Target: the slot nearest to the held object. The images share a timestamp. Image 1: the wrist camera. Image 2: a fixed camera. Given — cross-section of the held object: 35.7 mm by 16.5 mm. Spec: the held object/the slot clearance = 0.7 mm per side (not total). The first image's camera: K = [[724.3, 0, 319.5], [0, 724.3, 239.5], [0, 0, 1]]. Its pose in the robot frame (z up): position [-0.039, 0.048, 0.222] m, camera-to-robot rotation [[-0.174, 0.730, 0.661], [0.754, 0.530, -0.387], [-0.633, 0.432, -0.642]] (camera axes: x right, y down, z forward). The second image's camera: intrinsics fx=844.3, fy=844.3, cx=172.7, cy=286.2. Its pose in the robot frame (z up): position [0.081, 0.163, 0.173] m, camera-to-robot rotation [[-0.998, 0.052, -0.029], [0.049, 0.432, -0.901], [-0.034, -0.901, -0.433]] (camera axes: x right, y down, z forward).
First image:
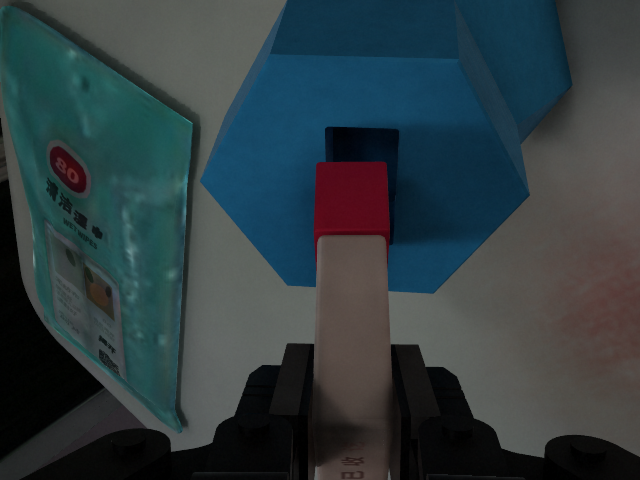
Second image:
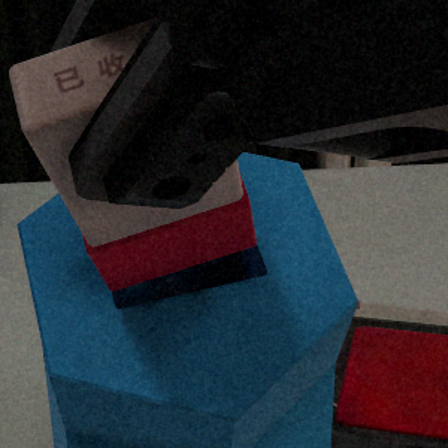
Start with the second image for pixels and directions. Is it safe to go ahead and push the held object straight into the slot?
Not yet. Swing the held object's back end 9 degrees right and 7 degrees away from the camera, pivoting on its leading end. Shift the held object 2.1 mm right and 1.6 mm towards the camera. Then guide it straight in.
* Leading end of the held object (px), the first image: x=351, y=210
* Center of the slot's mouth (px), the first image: x=361, y=189
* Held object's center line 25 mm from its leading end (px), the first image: x=351, y=293
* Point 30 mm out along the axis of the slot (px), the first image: x=352, y=269
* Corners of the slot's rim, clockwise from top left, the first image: x=324, y=126, x=399, y=128, x=393, y=245, x=327, y=242
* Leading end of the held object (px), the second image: x=174, y=239
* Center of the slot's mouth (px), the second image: x=183, y=260
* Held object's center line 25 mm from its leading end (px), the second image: x=154, y=186
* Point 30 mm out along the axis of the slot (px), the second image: x=184, y=184
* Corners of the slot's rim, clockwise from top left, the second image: x=99, y=247, x=245, y=214, x=268, y=274, x=116, y=309
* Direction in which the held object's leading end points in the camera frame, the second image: [0.16, 0.39, 0.91]
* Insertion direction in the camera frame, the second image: [0.00, 0.51, 0.86]
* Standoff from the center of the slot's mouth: 6.9 mm
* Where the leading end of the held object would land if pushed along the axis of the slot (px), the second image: x=174, y=255
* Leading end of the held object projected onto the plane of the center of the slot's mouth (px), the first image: x=353, y=194
